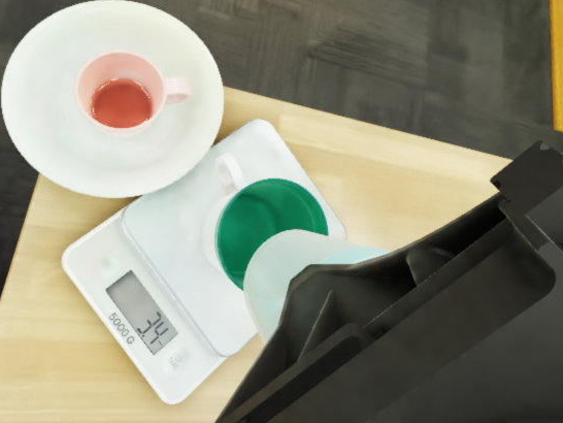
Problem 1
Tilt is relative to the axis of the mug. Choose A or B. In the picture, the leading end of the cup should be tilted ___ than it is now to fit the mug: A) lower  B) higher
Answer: A
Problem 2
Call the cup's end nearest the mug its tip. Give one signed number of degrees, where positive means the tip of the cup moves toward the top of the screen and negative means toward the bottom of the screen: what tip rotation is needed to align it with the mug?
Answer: -11
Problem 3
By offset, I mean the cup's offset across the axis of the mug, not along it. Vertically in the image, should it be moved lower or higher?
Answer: Higher
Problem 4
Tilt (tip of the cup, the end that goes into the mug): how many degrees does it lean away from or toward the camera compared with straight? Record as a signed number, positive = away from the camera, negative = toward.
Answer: -7°
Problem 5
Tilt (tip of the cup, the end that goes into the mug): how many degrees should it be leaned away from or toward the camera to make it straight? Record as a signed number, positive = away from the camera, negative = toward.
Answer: 7°
